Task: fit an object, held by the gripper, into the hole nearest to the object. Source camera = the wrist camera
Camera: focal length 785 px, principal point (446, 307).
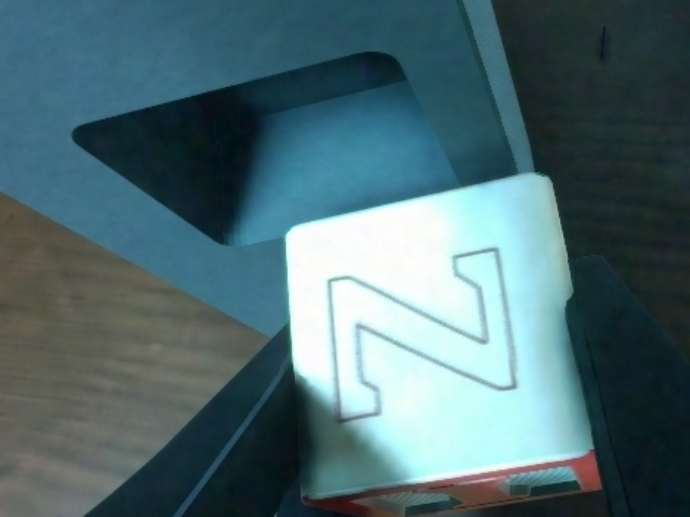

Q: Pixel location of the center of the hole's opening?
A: (291, 168)

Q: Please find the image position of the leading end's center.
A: (440, 250)

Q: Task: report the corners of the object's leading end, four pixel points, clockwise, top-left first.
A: (277, 226), (548, 165), (570, 269), (364, 311)

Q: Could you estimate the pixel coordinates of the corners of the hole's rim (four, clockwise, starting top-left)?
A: (57, 130), (390, 44), (466, 197), (226, 249)

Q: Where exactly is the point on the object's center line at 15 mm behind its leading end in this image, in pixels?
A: (456, 366)

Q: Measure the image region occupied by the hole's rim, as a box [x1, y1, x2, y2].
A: [57, 44, 466, 249]

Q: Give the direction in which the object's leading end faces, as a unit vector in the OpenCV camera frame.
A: [-0.12, -0.93, 0.35]

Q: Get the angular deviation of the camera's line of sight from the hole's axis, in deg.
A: 61

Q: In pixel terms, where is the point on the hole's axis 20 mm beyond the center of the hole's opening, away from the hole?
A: (304, 353)

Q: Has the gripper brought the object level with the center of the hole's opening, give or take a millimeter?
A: No

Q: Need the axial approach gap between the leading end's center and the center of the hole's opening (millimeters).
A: 4.1

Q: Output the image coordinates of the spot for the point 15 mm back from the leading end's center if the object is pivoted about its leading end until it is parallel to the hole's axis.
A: (456, 367)

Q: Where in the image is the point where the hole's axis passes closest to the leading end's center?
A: (293, 204)

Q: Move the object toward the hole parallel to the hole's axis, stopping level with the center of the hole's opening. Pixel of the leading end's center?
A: (436, 220)

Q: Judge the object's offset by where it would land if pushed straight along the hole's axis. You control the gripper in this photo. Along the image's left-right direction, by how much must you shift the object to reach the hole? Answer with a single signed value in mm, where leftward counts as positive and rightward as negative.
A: +15.8 mm

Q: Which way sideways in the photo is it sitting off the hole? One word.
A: right

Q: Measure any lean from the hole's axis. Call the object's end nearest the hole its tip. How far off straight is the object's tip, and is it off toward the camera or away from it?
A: 3°, away from the camera

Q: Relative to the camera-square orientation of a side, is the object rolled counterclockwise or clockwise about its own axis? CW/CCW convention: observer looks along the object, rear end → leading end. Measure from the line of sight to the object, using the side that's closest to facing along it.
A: Counterclockwise

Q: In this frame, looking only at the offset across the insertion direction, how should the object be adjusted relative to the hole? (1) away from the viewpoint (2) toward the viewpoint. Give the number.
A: 2

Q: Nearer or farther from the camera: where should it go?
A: nearer
